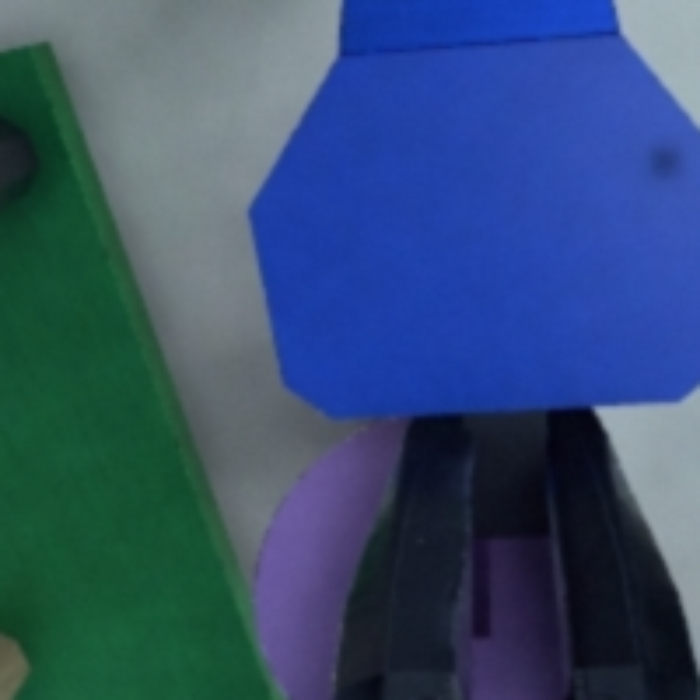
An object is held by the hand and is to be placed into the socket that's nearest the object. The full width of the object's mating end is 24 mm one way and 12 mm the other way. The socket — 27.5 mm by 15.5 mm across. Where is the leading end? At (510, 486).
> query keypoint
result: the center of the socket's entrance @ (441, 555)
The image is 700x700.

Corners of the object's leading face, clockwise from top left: (474, 442), (542, 439), (552, 537), (472, 540)
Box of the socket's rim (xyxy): [388, 481, 490, 640]
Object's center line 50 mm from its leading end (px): (490, 202)
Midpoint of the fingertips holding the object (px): (502, 373)
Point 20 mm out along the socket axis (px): (428, 485)
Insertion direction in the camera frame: [0.09, 0.75, 0.66]
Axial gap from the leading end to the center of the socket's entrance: 6.8 mm
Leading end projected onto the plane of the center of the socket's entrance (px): (511, 509)
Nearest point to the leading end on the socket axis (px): (437, 533)

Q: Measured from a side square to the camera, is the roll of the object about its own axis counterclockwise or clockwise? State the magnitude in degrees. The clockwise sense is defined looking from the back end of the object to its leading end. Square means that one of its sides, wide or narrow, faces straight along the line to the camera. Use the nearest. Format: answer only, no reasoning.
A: Clockwise, 1°

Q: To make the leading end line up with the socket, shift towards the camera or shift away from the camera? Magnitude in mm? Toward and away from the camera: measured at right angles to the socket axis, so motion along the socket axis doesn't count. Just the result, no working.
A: Towards, 6.9 mm

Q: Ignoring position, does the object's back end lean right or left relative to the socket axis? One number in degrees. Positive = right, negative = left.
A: +1

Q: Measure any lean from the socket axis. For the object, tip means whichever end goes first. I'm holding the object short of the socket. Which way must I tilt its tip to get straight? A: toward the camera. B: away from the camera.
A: B
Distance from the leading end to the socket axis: 14.4 mm
